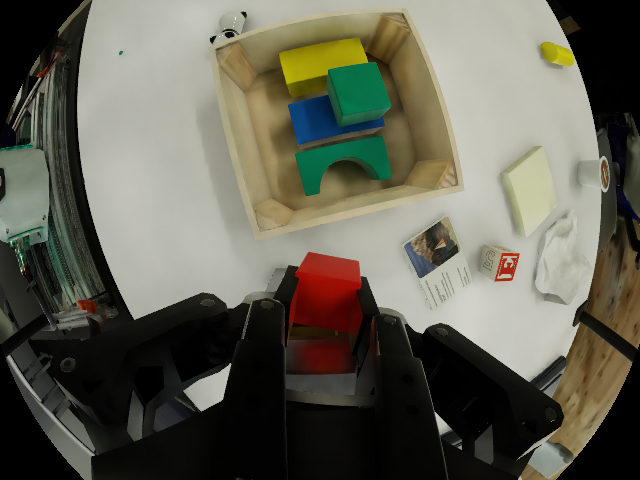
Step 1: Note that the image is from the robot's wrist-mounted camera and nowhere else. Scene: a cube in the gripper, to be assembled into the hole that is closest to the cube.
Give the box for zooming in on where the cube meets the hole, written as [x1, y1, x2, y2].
[250, 230, 410, 390]
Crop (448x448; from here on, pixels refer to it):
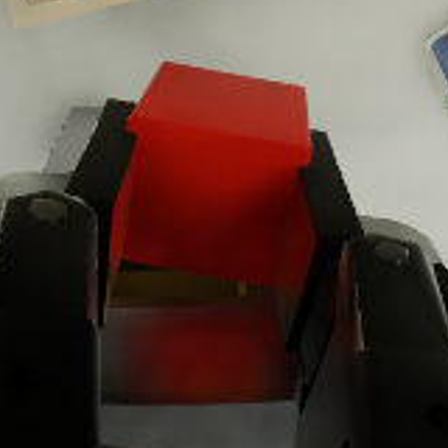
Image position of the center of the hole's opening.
[165, 249]
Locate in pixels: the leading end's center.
[204, 231]
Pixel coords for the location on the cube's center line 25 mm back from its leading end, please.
[225, 115]
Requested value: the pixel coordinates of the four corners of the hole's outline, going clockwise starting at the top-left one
[100, 209], [237, 207], [247, 296], [78, 297]
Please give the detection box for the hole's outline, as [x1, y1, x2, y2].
[78, 207, 247, 297]
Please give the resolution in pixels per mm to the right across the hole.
5.0
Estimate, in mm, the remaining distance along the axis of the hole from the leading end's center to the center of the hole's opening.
5.4 mm
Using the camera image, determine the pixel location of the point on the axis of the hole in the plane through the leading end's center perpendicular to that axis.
[164, 227]
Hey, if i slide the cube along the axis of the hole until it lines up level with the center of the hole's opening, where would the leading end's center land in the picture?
[204, 253]
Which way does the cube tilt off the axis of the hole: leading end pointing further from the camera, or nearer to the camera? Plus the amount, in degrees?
Further, 0.6 degrees
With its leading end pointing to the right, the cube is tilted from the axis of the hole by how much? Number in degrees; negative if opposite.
-10.0
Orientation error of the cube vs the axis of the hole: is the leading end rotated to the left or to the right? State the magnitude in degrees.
Left, 10.0 degrees
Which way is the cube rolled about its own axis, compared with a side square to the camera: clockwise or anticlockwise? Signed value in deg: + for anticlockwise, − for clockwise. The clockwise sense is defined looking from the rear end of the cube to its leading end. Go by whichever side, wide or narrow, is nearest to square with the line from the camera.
-1.0
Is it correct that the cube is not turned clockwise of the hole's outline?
No
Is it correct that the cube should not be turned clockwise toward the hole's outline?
Yes
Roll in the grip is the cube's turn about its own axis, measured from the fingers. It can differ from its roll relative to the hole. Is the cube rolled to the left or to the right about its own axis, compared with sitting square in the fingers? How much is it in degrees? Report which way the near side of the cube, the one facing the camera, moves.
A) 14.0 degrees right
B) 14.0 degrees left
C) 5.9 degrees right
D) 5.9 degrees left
D
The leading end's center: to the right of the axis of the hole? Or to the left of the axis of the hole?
Right
